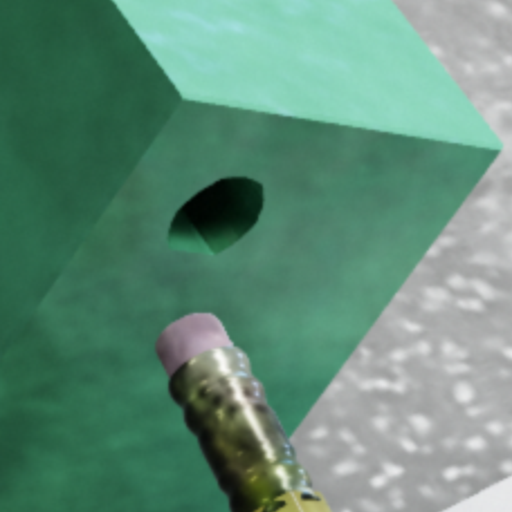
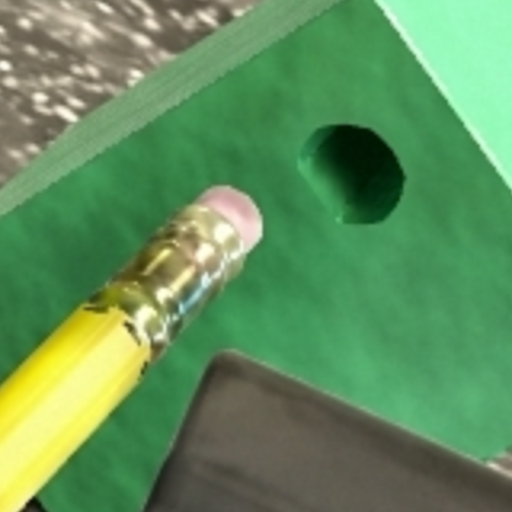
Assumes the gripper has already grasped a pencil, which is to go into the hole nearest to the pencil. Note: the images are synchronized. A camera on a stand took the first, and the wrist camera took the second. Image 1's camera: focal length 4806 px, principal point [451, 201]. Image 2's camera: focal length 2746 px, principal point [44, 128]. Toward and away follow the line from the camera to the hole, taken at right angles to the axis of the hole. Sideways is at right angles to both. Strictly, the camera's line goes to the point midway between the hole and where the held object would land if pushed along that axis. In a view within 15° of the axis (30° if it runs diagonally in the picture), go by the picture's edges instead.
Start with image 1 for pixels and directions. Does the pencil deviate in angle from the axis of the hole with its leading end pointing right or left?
right
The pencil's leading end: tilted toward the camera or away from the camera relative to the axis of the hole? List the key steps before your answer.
Leading end at [184, 330]
10 mm back along its center line: [232, 421]
If it were straight, that would be at [239, 409]
The difference has a component of 7.2 px away from the camera
At about 6.35 px/mm, that's 7.2 / 6.35 = 1.1 mm
Its tail end leans asin(1.1 / 10) = 6° that way, so its leading end points toward the camera
Final answer: toward
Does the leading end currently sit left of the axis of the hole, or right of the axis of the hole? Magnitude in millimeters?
left, 7.9 mm
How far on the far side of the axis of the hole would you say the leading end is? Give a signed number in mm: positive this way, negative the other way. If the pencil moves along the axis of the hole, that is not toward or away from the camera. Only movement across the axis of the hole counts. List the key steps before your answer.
Image 1: leading end at [184, 330], hole at [215, 218]
Image 2: leading end at [234, 213], hole at [350, 174]
Let g be the gap along the axis, d the offset away from image 1's camera, and s the offset to the right in image 1
s ≈ -7.9 mm
In image 1 it looks 6.4 mm out along the axis: 0.82 g + 0.57 d + 0.01 s = 6.4
In image 2 it looks -5.1 mm across the axis (right is positive): 0.69 d + 0.73 s = -5.1
Solving: g = 7.2 mm, d = 1.0 mm
Final answer: 1.0
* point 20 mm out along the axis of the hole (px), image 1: [327, 374]
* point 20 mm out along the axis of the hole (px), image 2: [256, 278]
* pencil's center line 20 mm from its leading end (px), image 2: [110, 341]
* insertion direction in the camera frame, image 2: [0.46, -0.40, 0.79]
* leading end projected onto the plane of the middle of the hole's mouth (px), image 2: [268, 178]
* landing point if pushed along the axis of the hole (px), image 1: [145, 274]
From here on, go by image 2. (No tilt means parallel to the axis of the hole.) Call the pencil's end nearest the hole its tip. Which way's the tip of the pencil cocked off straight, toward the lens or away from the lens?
Toward
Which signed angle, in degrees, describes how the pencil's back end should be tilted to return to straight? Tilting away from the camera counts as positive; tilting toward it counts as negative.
-9°
